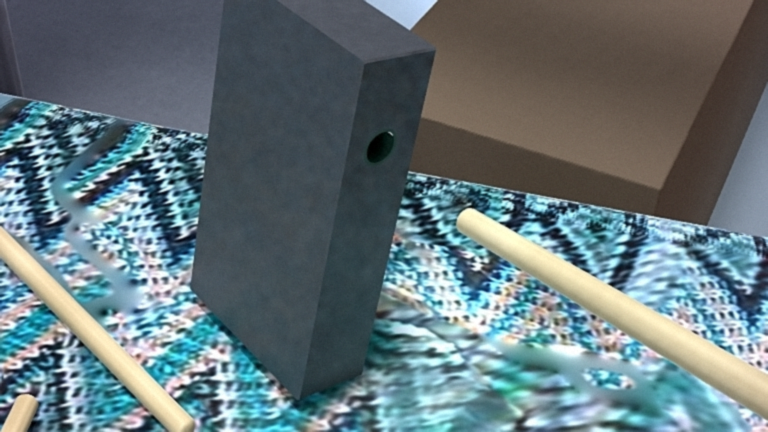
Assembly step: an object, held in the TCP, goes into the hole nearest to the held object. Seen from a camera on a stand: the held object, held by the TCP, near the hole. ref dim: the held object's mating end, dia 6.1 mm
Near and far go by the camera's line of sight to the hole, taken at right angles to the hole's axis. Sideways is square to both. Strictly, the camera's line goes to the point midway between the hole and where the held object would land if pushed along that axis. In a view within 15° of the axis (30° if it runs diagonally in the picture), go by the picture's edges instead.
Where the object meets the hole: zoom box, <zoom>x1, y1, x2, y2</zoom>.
<zoom>290, 50, 540, 300</zoom>
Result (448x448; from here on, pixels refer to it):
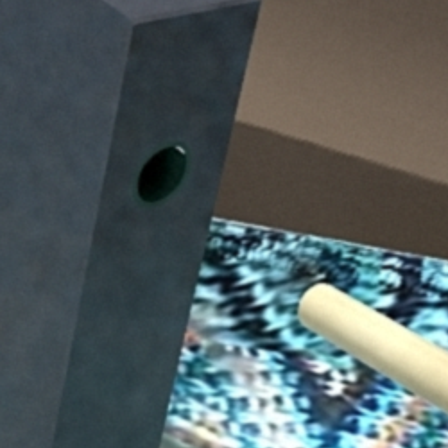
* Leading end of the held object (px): (311,302)
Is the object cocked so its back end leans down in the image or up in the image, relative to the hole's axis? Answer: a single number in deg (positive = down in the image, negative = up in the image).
-5.2
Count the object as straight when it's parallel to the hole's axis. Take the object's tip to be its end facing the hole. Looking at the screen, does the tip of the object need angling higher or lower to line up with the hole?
Higher
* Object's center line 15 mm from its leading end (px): (391,349)
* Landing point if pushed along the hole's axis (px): (161,187)
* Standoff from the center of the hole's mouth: 29.7 mm
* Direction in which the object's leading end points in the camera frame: [-0.58, -0.37, 0.72]
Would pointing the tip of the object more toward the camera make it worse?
No
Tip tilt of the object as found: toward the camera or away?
As found, the tip is tilted 10.6° away from the camera.
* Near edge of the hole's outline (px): (146,162)
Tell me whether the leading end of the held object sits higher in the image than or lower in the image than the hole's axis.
Lower
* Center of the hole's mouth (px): (162,174)
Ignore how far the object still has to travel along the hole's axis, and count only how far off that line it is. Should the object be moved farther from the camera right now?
No
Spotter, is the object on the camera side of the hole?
No
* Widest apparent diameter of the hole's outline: 64 px
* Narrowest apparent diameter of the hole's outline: 39 px
